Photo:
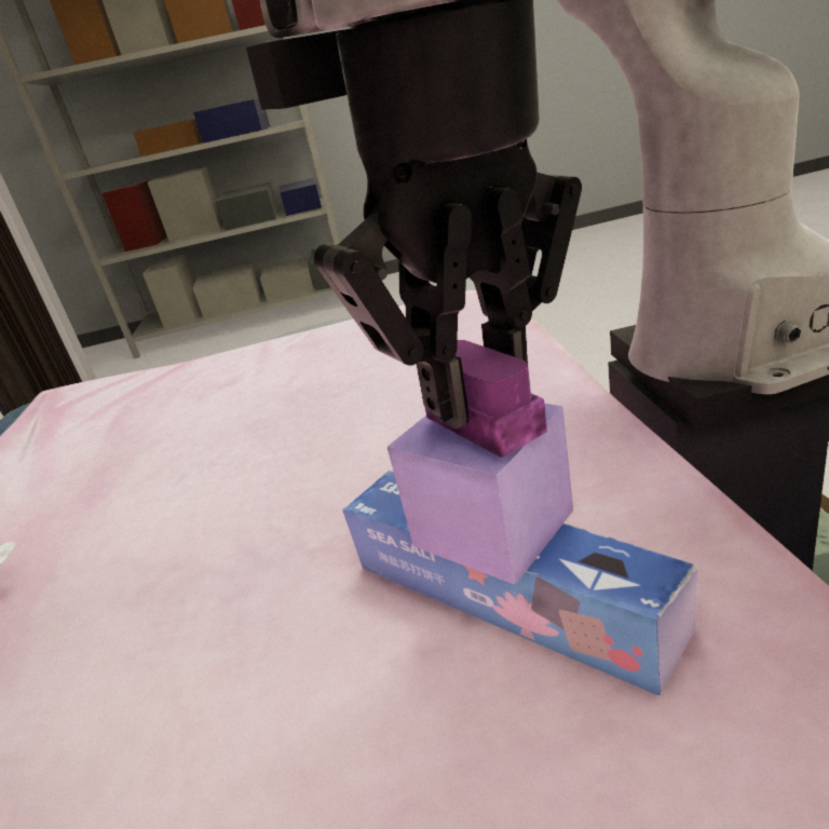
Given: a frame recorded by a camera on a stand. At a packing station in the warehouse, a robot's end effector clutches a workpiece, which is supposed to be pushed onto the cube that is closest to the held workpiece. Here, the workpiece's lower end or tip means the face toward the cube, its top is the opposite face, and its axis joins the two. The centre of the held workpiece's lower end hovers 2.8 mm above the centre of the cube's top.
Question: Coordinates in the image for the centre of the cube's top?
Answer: (475, 425)

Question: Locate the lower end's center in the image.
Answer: (483, 423)

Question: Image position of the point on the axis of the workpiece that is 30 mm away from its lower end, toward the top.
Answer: (476, 372)

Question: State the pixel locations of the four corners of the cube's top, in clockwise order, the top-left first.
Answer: (384, 446), (459, 387), (566, 404), (496, 474)

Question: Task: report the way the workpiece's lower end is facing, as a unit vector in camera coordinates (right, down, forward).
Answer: [0.18, 0.86, 0.48]

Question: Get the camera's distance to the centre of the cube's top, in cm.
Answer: 33.9 cm

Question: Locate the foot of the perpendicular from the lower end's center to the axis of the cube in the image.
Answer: (474, 420)

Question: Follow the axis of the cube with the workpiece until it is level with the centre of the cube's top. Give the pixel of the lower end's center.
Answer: (484, 428)

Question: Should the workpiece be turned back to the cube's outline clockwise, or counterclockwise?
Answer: counterclockwise

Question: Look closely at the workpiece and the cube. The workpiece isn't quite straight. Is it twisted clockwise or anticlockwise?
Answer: clockwise

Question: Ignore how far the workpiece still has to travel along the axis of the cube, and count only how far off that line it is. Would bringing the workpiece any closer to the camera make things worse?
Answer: Yes

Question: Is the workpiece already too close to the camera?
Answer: Yes
